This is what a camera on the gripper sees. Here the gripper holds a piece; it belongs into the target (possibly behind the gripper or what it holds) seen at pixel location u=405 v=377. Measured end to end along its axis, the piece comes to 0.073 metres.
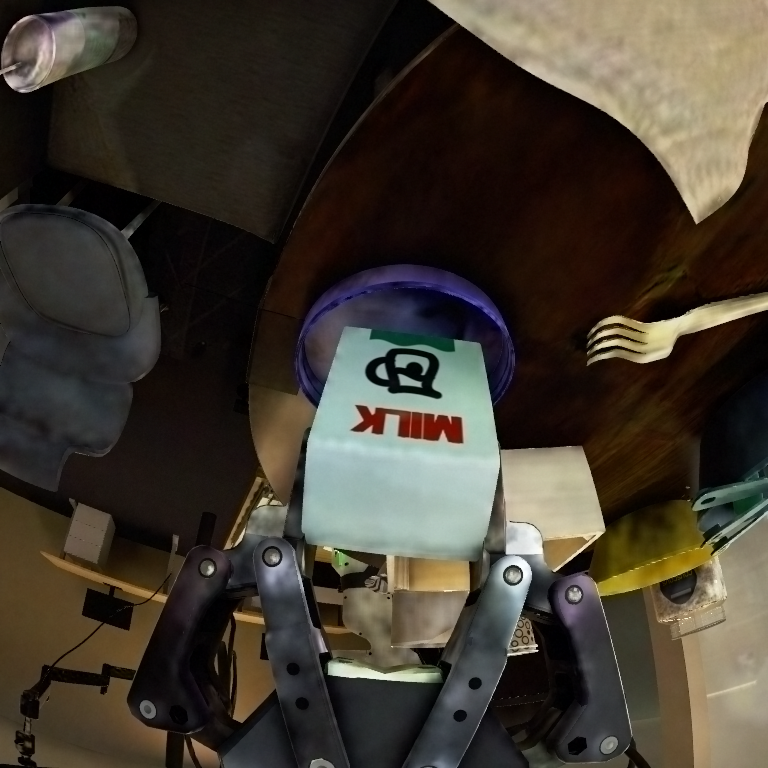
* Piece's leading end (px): (406, 384)
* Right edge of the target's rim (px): (511, 372)
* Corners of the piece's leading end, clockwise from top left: (344, 324), (483, 341), (456, 432), (342, 419)
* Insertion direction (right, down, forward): [0.01, -0.75, 0.66]
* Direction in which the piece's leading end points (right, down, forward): [0.08, -0.65, 0.75]
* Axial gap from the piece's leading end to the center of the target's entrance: 8.6 mm
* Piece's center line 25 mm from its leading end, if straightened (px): (408, 436)
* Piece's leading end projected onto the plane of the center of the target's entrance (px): (406, 368)
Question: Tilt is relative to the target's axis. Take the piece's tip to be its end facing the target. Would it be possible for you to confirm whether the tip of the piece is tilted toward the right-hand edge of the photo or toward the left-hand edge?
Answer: It is tilted toward the right-hand edge.
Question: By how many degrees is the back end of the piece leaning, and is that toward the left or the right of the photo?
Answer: 4°, toward the left.
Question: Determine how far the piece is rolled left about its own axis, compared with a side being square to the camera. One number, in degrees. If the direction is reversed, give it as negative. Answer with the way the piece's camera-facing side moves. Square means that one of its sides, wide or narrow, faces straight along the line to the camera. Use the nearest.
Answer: -5
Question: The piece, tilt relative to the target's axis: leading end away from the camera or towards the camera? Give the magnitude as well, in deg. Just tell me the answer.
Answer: 8° away
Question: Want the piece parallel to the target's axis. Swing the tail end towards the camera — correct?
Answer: No
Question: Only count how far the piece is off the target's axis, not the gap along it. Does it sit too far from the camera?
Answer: No.
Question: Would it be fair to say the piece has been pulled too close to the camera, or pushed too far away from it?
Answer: pulled
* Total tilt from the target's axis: 9°
